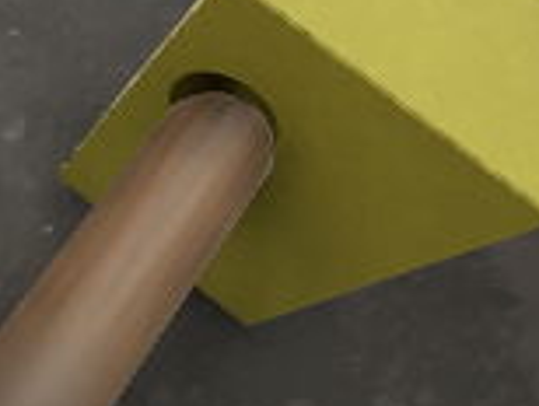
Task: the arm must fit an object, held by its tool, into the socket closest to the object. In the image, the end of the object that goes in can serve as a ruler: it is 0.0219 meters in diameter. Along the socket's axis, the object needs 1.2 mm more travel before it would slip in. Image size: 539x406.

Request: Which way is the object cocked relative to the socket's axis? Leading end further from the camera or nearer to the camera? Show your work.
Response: If it were straight, the object would be seen about 52° from end-on
It's seen about 47° from end-on
Its tail end leans 52 - 47 = 5° nearer to the camera, so its leading end points further from the camera
Answer: further
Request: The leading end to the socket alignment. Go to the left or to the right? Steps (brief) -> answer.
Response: Leading end at x=228, y=126, socket at x=221, y=116
Gap along the axis ≈ 1.2 mm
Pushed straight in, it lands at x=231, y=122
Its miss has a component of 11.3 px to the right
Scale that way ≈ 5.24 px/mm
Offset = 11.3 / 5.24 = 2.2 mm
Answer: left
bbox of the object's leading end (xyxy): [184, 88, 275, 162]
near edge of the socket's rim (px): x=244, y=83
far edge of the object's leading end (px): x=209, y=152
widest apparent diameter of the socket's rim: 119 px
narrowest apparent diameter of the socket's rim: 74 px
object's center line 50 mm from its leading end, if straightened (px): x=91, y=321
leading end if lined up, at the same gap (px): x=218, y=120
